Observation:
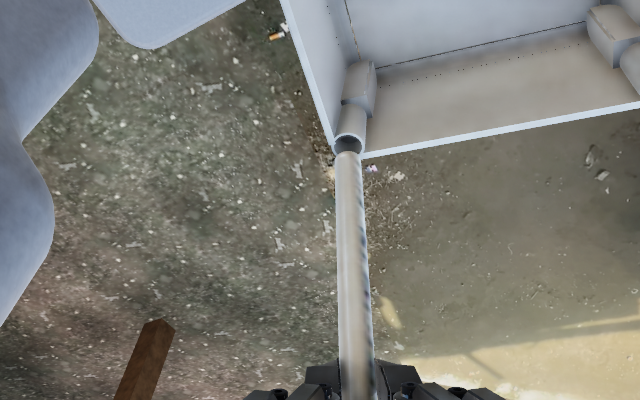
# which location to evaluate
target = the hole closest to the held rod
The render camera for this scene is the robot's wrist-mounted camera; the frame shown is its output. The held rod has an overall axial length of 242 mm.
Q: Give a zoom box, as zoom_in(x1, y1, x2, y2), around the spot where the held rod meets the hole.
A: zoom_in(280, 110, 410, 240)
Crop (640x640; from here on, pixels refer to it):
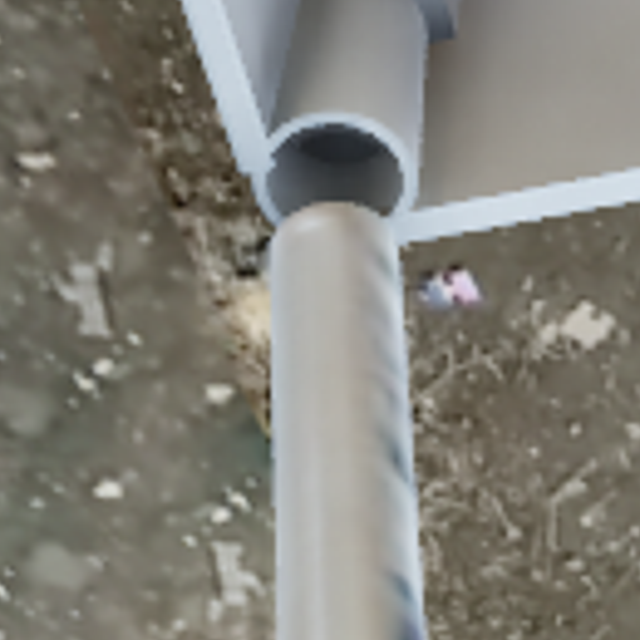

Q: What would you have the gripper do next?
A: Swing the held rod's back end 6° left and 7° towards the camera, pivoting on its leading end. Move the held rod 0.6 mm left and 6.6 mm towards the camera. Then guide it straight in.
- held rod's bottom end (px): (333, 248)
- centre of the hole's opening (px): (334, 181)
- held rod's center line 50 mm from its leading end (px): (349, 598)
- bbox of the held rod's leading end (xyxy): [269, 200, 398, 294]
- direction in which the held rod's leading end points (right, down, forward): [0.00, -0.74, 0.68]
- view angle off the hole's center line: 35°
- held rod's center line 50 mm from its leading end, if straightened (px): (304, 551)
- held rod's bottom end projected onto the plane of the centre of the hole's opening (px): (335, 231)
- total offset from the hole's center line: 6.7 mm
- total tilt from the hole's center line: 9°
